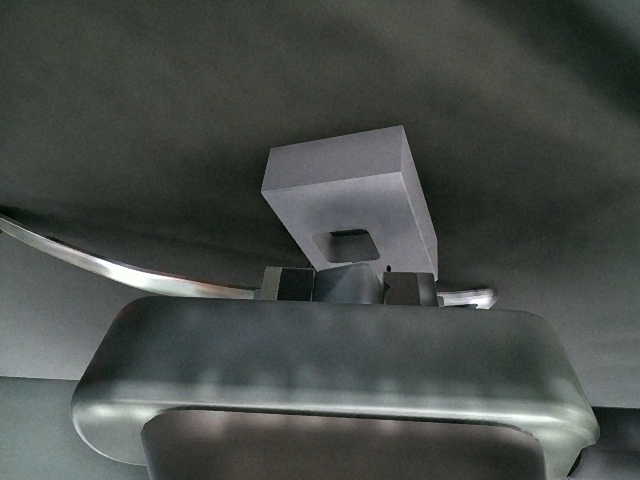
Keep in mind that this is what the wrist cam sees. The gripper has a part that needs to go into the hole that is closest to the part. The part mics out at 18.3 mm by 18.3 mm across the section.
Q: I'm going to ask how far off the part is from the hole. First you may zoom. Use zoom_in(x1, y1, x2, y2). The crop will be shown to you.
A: zoom_in(270, 190, 420, 340)
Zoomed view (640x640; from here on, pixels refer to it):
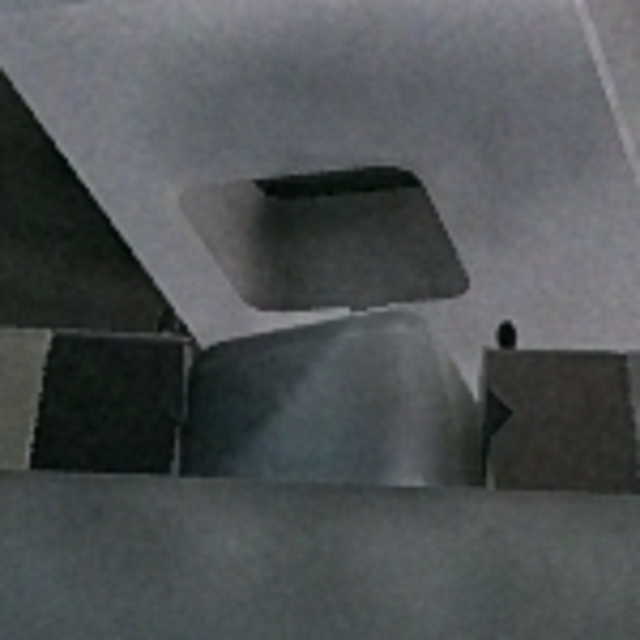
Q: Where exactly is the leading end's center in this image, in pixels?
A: (342, 373)
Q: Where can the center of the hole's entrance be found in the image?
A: (326, 244)
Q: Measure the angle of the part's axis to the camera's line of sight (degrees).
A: 56
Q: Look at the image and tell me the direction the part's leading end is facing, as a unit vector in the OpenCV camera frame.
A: [0.07, -0.78, 0.62]
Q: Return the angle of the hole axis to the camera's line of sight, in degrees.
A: 58
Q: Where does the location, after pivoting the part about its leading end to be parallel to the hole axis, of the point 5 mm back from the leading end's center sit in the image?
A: (336, 434)
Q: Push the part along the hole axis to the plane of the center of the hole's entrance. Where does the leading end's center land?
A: (354, 247)
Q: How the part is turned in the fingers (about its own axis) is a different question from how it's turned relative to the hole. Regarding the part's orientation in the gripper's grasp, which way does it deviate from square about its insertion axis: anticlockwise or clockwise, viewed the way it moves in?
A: Anticlockwise
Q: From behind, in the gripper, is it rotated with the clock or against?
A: against
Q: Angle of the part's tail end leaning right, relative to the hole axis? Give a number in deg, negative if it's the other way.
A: 3
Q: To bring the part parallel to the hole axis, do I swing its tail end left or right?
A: Left
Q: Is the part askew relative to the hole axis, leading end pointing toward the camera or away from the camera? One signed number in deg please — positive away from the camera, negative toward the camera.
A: 6
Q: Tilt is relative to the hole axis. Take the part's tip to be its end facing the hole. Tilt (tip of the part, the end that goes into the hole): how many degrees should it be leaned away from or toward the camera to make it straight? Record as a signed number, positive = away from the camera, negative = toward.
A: -6°
